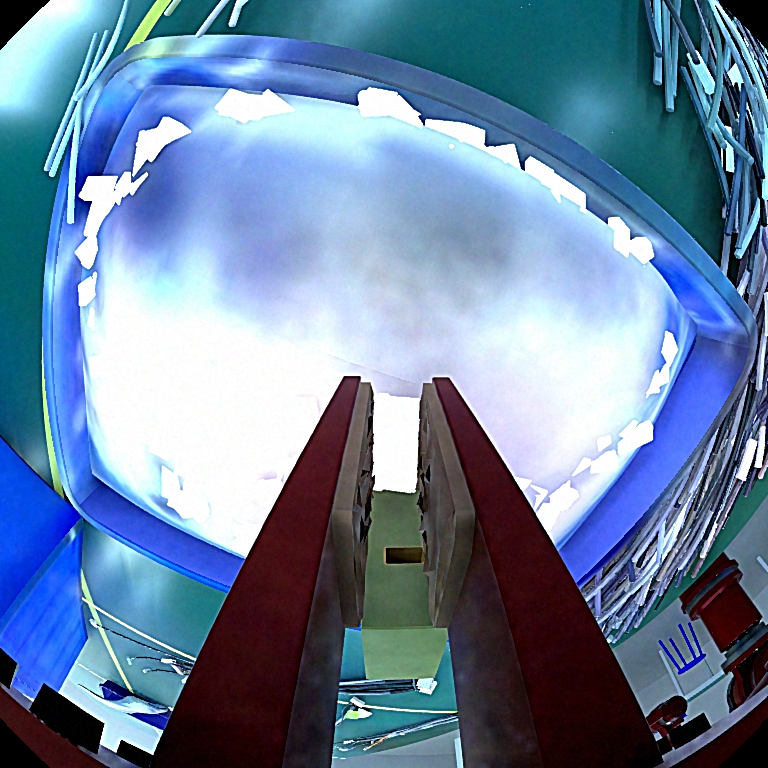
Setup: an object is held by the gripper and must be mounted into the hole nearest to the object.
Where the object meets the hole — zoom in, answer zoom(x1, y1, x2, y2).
zoom(220, 350, 550, 680)
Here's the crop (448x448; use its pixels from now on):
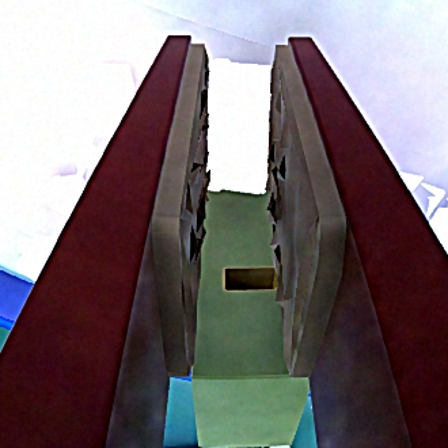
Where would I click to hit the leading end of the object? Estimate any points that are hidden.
(238, 187)
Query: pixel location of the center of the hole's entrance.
(250, 278)
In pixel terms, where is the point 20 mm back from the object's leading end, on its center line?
(241, 66)
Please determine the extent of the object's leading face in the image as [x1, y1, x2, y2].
[205, 177, 270, 198]
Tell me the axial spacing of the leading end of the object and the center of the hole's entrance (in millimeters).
27.2 mm
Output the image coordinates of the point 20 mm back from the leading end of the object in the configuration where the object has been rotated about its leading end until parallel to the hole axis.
(241, 76)
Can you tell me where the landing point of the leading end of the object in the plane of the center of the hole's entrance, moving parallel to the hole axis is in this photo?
(234, 292)
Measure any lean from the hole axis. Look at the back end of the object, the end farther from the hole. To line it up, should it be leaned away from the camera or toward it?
Toward it
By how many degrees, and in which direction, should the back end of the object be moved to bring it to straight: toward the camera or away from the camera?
12°, toward the camera
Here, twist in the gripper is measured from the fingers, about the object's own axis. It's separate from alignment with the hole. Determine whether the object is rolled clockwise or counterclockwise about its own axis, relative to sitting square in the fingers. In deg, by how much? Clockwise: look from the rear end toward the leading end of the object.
clockwise, 16 degrees
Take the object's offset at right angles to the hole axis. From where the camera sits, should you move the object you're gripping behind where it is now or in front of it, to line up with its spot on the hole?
Behind
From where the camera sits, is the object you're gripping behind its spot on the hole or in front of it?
In front
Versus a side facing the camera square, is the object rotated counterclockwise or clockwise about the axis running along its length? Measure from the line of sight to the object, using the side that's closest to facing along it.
clockwise
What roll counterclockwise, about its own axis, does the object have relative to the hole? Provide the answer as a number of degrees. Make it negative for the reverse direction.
-17
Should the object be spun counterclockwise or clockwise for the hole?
Counterclockwise
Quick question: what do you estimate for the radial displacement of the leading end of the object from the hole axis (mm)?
4.9 mm
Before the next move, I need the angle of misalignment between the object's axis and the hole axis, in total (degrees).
12 degrees
